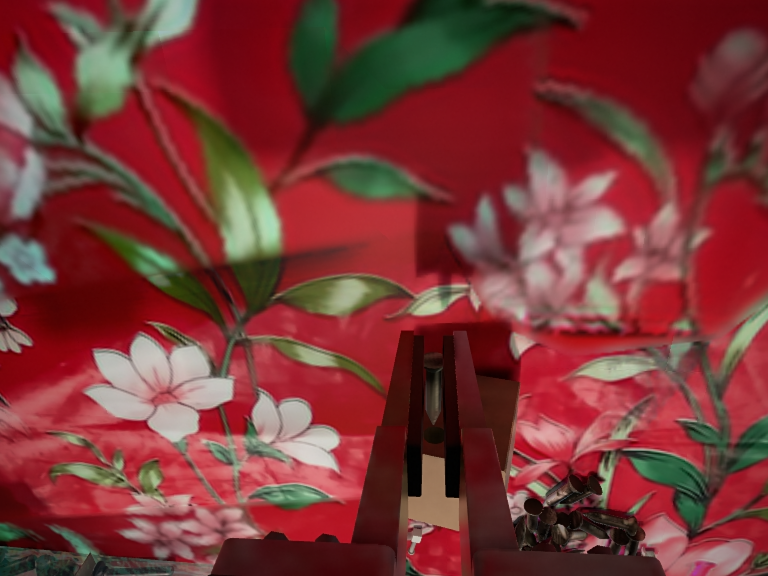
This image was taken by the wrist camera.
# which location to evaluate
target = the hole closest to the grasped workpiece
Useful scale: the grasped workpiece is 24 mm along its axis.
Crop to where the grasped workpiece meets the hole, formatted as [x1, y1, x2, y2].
[330, 320, 500, 490]
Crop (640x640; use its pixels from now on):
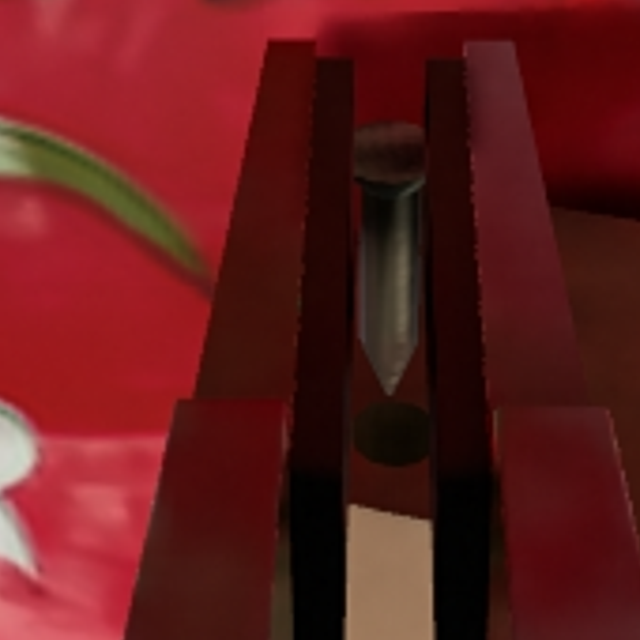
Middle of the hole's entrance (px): [394, 433]
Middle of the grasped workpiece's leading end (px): [389, 392]
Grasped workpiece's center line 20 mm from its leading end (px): [389, 195]
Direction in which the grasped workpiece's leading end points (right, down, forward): [0.04, 0.88, 0.47]
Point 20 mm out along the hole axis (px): [394, 250]
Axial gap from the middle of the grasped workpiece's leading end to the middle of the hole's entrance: 8.0 mm
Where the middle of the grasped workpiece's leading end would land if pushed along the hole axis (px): [389, 463]
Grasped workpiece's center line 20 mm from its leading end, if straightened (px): [388, 198]
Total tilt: 1 degree
